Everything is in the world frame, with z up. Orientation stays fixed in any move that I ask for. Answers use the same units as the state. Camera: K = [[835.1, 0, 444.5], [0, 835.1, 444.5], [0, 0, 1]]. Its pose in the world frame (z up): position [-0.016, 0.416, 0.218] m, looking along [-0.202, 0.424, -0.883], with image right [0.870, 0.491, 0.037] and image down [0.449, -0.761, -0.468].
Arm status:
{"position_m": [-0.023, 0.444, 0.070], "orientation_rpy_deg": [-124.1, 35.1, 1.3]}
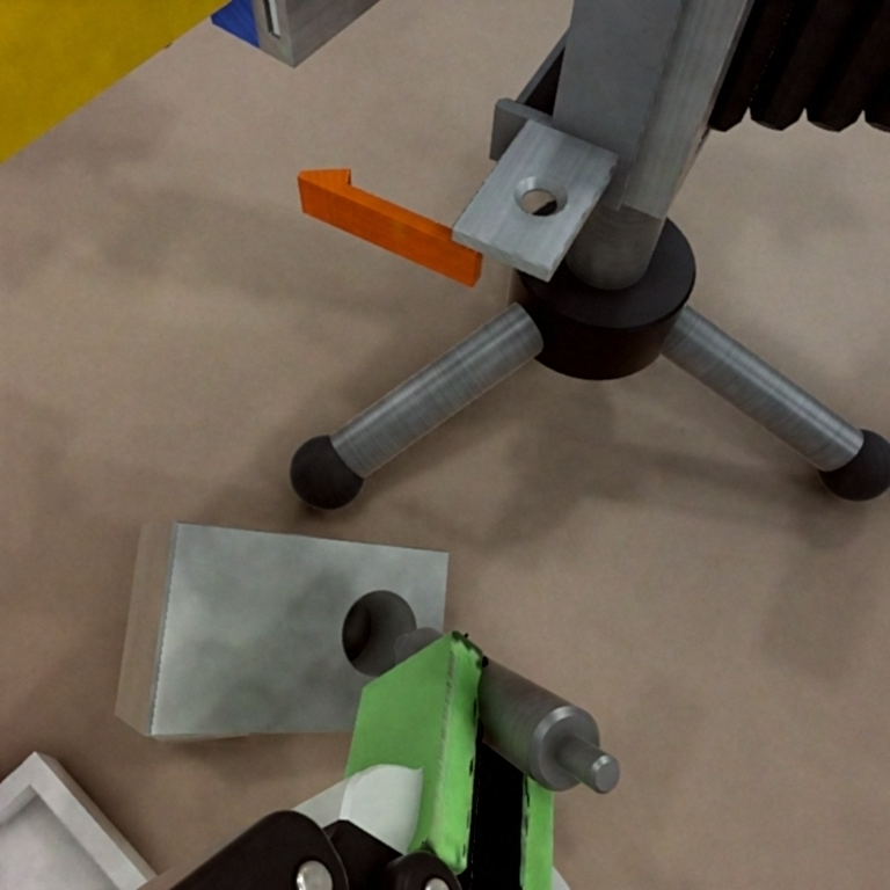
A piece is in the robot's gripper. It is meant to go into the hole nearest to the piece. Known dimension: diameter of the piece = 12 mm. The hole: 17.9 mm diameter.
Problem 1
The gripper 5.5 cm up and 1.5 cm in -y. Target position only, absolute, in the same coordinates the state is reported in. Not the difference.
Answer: [-0.023, 0.429, 0.125]
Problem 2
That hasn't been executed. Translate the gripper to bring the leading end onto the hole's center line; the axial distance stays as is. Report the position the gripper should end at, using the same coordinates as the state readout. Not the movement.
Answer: [-0.025, 0.444, 0.072]
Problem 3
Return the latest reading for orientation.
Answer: [-124.1, 35.1, 1.3]
